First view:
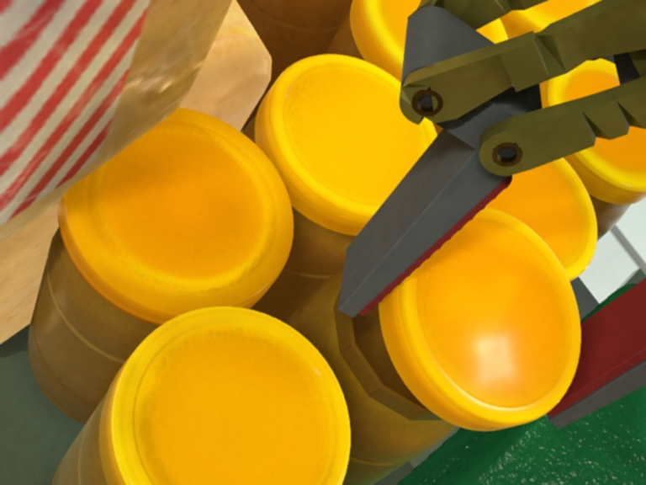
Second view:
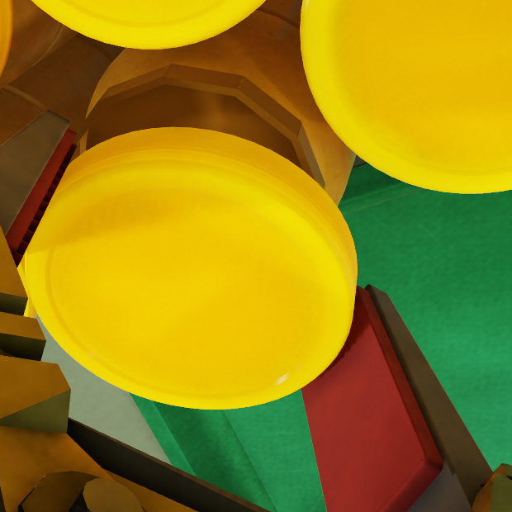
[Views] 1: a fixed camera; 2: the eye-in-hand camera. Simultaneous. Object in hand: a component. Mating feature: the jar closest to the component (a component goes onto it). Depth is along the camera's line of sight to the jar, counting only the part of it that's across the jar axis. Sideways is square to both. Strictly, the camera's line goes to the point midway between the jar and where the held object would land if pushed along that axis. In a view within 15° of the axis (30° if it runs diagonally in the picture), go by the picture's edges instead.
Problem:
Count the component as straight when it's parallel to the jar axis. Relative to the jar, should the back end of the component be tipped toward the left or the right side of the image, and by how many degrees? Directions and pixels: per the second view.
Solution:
Toward the left side, 4 degrees

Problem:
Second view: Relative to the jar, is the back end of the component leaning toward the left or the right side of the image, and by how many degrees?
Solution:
Toward the right side, 4 degrees

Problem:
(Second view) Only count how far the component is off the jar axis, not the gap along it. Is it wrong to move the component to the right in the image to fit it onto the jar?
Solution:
Yes

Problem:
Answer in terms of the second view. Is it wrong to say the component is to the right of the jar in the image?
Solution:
No

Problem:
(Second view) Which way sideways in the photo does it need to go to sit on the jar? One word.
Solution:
left

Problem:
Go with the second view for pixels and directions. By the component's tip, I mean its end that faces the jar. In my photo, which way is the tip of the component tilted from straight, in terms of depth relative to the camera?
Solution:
Toward the camera

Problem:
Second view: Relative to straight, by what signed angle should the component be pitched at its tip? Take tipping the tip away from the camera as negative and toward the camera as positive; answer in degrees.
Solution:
-7°

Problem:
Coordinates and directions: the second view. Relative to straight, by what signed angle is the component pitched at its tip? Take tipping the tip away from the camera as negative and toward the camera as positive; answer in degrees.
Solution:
+7°

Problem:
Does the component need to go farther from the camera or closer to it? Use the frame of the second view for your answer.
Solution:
Closer to the camera, by 2.6 mm.

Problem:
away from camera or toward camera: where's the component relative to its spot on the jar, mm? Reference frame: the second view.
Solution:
away from camera, 2.6 mm
